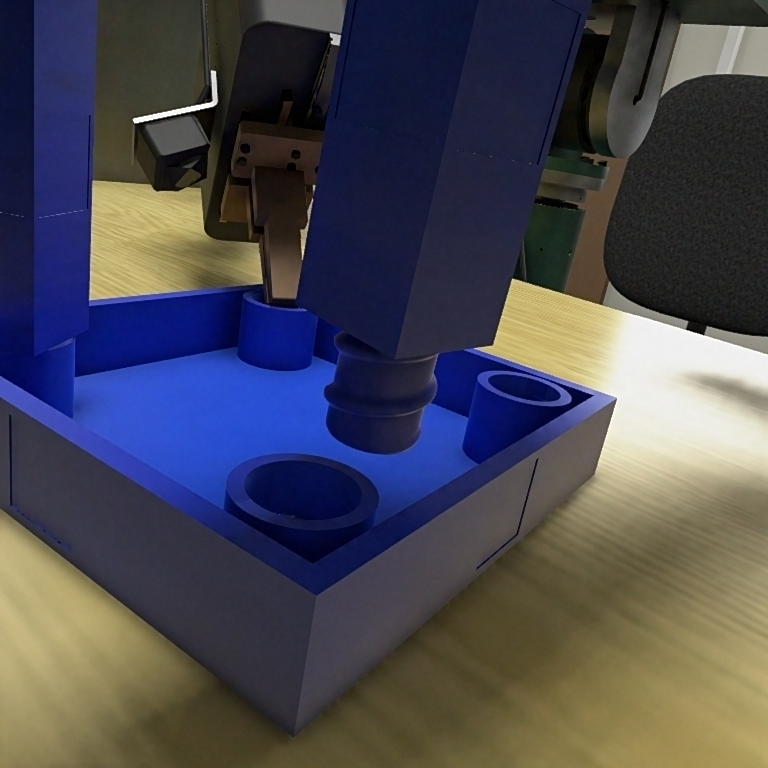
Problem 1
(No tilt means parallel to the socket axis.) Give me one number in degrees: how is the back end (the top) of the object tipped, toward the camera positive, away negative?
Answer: +2°
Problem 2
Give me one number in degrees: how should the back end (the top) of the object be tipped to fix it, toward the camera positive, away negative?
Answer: -2°
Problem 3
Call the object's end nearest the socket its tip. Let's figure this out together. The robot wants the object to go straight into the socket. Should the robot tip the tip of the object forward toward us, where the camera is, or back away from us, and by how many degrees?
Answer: Forward toward us, 2 degrees.
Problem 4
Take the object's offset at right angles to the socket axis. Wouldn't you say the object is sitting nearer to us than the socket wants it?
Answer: No
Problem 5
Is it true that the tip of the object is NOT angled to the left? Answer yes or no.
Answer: no
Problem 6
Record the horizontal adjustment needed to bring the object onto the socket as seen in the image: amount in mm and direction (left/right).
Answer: 12 mm left
